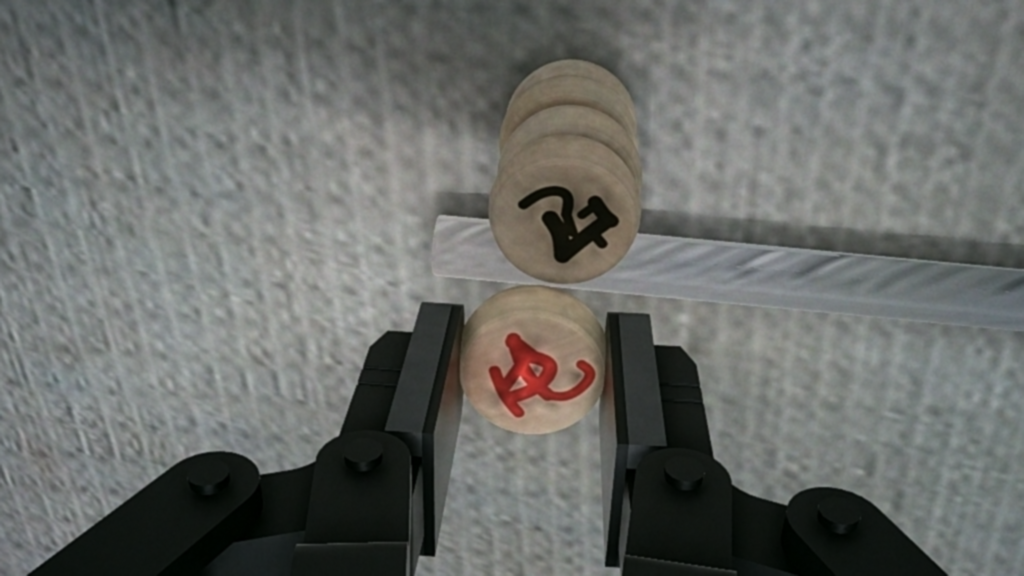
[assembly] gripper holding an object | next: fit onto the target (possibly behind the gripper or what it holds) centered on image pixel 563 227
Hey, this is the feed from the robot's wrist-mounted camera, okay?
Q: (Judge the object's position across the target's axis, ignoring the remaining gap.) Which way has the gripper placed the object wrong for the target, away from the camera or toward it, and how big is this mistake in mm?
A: Away from the camera, 21 mm.

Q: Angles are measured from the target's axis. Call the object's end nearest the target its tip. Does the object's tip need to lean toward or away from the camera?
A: It needs to lean toward the camera.

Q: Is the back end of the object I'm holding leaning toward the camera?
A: Yes.

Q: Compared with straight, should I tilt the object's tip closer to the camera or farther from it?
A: Closer to the camera.

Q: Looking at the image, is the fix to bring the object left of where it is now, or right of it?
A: The fix is to bring it right.

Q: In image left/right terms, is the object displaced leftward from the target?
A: Yes
